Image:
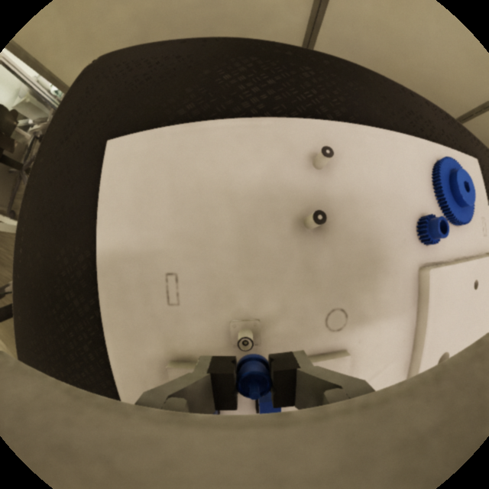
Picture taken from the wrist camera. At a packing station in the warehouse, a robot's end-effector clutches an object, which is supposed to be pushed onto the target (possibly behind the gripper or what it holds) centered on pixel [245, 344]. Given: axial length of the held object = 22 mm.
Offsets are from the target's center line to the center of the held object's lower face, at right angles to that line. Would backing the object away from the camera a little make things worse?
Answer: Yes
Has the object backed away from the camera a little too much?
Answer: Yes
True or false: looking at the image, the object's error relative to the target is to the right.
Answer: True
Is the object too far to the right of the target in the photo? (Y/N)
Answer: Y
